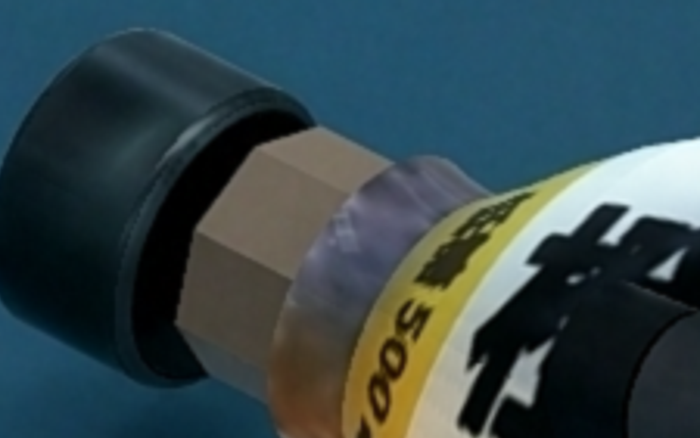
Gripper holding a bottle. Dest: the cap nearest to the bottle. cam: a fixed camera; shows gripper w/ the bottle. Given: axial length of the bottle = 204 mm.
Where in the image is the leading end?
[263, 249]
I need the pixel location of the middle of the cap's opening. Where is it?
[227, 245]
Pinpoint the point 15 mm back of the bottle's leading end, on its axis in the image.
[391, 315]
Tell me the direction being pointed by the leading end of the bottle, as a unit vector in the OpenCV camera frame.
[-0.76, -0.40, 0.50]
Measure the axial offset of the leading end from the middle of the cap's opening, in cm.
0.5
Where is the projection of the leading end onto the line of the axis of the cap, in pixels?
[266, 265]
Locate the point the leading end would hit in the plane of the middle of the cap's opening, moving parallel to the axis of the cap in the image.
[224, 229]
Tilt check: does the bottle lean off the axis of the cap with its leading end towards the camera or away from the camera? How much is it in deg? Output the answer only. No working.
0°
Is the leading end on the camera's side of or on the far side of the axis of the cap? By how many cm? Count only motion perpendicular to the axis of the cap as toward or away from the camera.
0.2 cm to the camera's side
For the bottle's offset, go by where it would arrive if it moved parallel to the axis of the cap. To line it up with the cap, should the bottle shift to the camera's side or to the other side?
the other side
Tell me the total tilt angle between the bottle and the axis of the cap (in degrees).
0
